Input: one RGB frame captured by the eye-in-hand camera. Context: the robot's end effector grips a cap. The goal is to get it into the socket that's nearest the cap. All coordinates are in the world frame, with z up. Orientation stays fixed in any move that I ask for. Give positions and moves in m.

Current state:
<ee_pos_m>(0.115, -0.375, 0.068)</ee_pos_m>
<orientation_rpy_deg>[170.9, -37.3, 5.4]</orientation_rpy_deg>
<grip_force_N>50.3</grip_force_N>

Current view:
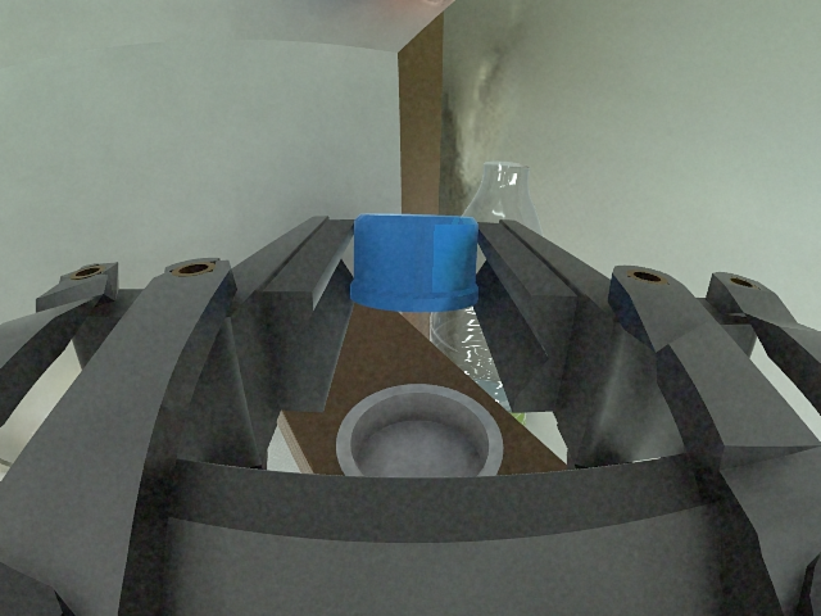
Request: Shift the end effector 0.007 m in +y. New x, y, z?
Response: (0.115, -0.368, 0.068)
